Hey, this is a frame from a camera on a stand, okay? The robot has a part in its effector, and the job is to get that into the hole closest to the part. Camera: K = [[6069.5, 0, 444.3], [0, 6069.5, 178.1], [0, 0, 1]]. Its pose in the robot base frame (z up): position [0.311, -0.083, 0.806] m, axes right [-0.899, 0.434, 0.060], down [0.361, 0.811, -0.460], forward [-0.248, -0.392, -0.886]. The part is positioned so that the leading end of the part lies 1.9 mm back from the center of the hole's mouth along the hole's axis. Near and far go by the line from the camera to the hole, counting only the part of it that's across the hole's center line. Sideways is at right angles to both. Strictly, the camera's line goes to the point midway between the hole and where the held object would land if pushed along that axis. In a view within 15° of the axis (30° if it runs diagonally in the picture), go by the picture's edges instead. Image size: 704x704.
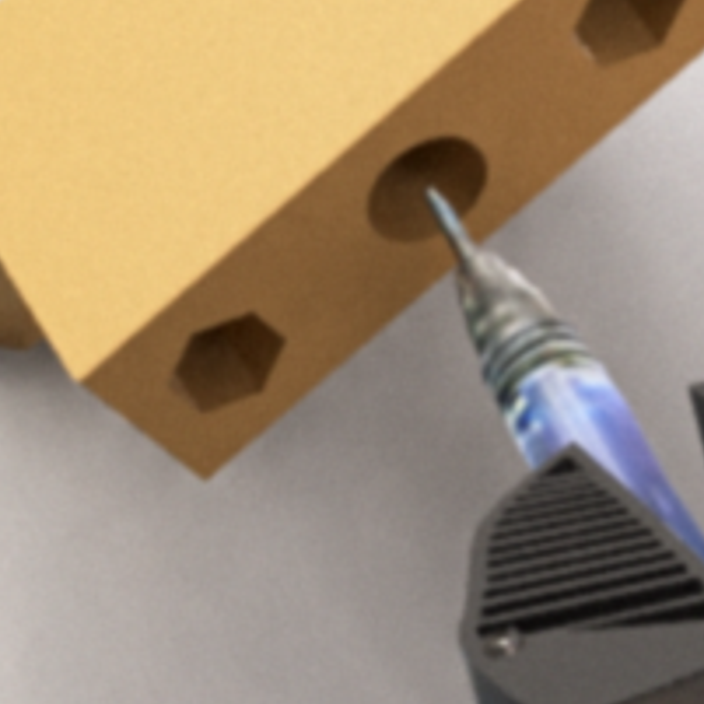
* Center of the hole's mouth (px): [427, 190]
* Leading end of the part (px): [428, 190]
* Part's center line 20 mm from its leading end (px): [515, 332]
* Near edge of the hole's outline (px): [401, 153]
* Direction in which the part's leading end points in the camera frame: [-0.43, -0.70, 0.57]
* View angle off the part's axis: 55.0°
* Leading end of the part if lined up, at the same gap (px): [435, 201]
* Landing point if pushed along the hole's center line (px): [420, 179]

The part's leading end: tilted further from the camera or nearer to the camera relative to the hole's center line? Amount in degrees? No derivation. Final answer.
Nearer, 6.9°

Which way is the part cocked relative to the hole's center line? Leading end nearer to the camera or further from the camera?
Nearer

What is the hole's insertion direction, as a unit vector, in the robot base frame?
[0.00, -0.94, -0.34]

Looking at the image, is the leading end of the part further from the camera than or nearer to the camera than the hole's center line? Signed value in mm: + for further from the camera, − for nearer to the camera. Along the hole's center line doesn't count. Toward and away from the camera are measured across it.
-1.9

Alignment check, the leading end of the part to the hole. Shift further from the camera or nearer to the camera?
Further

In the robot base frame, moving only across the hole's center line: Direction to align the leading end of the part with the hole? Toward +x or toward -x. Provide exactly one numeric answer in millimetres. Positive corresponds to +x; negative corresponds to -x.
-0.6

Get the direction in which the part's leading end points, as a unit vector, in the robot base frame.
[-0.01, -0.98, -0.21]
